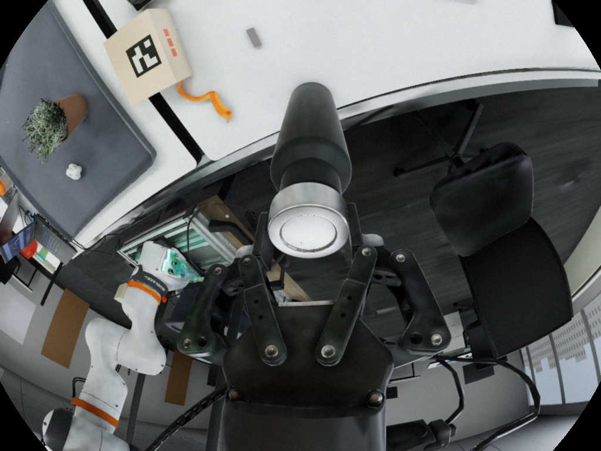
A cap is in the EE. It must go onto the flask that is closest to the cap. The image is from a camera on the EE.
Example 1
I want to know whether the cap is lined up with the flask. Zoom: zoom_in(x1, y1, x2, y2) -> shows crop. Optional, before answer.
zoom_in(250, 150, 370, 270)
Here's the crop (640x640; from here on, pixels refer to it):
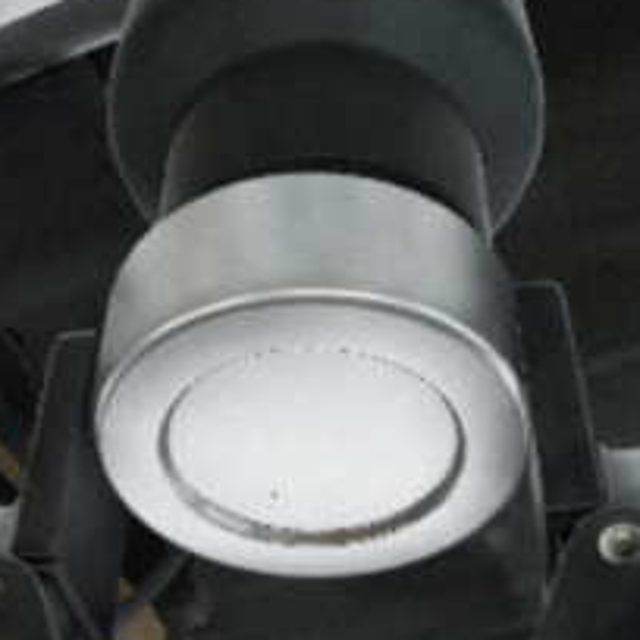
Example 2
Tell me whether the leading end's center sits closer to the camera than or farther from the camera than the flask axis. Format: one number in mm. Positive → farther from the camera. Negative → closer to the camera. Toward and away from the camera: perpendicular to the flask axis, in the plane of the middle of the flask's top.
2
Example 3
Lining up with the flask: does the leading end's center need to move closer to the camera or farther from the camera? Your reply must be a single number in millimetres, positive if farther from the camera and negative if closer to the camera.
-2
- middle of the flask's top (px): x=322, y=295
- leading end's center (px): x=314, y=334
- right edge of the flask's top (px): x=498, y=300
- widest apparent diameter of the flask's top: 350 px
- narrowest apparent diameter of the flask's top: 259 px
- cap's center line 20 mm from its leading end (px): x=312, y=445
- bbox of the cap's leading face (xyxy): [109, 170, 519, 464]
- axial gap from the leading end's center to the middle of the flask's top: 5 mm
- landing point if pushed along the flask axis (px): x=314, y=308
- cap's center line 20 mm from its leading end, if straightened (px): x=311, y=444
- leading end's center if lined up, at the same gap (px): x=322, y=322
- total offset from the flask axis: 3 mm
